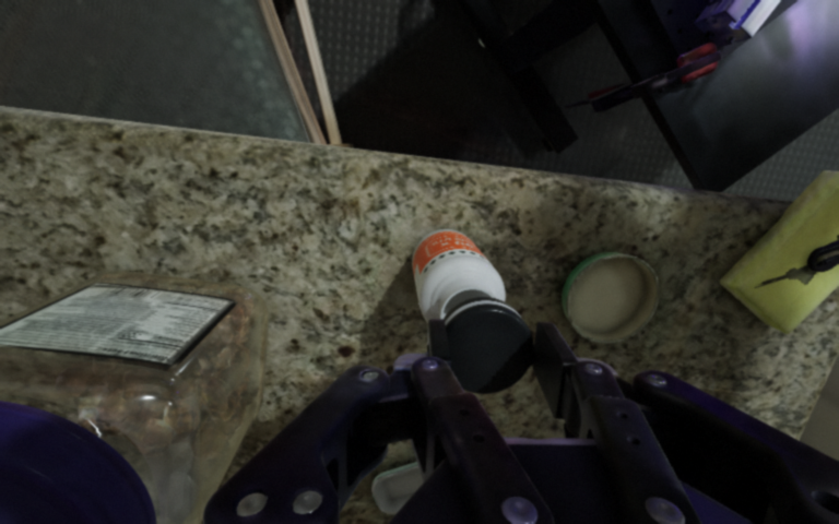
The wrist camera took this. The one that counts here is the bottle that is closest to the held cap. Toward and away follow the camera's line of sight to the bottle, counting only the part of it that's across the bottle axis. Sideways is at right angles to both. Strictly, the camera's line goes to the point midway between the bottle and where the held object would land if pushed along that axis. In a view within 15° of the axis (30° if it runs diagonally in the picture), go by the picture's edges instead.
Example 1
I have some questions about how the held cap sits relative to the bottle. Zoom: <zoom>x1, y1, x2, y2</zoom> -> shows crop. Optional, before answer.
<zoom>400, 260, 550, 410</zoom>
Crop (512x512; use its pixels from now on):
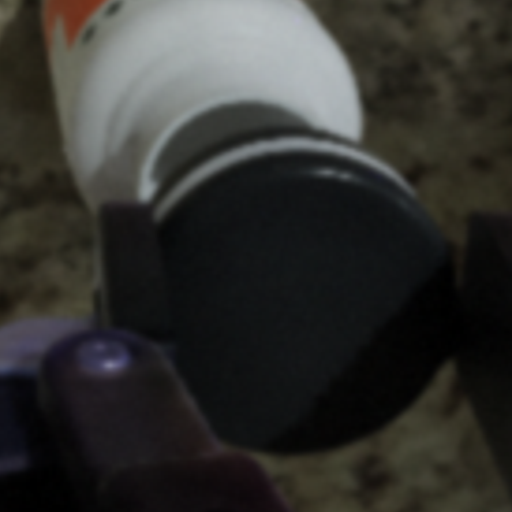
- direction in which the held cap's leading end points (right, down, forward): [-0.03, -0.23, 0.97]
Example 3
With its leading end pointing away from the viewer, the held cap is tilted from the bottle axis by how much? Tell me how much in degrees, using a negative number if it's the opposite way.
4
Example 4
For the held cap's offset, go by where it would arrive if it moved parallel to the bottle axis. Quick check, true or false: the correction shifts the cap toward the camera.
False
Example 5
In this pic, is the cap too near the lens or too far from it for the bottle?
Too near
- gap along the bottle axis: 28.8 mm
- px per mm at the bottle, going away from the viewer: 5.9
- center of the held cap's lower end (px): [278, 268]
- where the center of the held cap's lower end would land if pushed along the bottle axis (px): [236, 180]
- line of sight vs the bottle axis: 27°
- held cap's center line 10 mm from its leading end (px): [292, 301]
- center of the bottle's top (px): [242, 190]
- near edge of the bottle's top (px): [201, 103]
